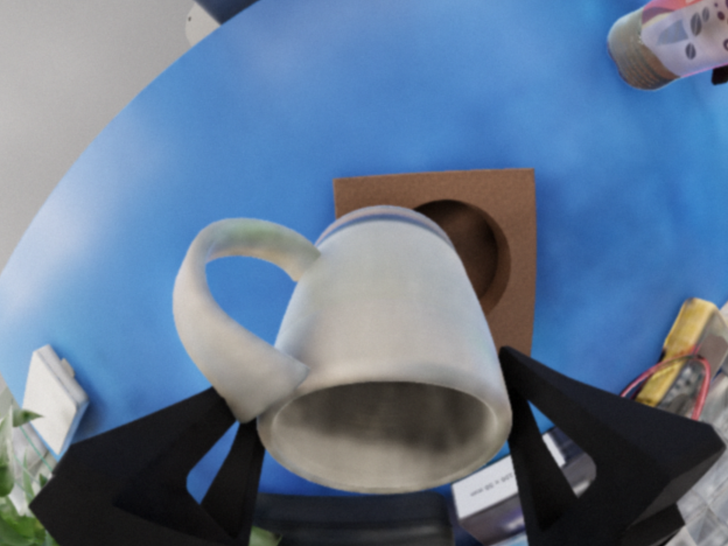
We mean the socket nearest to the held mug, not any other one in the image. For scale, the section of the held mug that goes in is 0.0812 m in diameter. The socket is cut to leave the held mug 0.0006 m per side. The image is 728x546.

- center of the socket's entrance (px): (446, 268)
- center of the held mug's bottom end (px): (383, 279)
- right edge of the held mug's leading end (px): (458, 277)
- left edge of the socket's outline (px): (377, 268)
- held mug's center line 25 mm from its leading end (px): (384, 305)
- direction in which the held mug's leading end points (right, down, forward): [0.01, -0.36, 0.93]
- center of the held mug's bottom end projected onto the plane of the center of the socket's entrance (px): (383, 268)
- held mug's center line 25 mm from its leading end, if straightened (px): (383, 293)
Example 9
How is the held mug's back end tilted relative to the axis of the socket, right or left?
right
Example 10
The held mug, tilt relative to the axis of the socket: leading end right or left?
left
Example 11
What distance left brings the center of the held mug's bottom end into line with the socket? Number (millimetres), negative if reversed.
-37.9
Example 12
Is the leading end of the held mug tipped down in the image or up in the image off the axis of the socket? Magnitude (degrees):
up, 15 deg
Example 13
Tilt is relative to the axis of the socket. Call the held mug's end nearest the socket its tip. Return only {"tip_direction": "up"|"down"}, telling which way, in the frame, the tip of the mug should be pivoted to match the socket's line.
{"tip_direction": "down"}
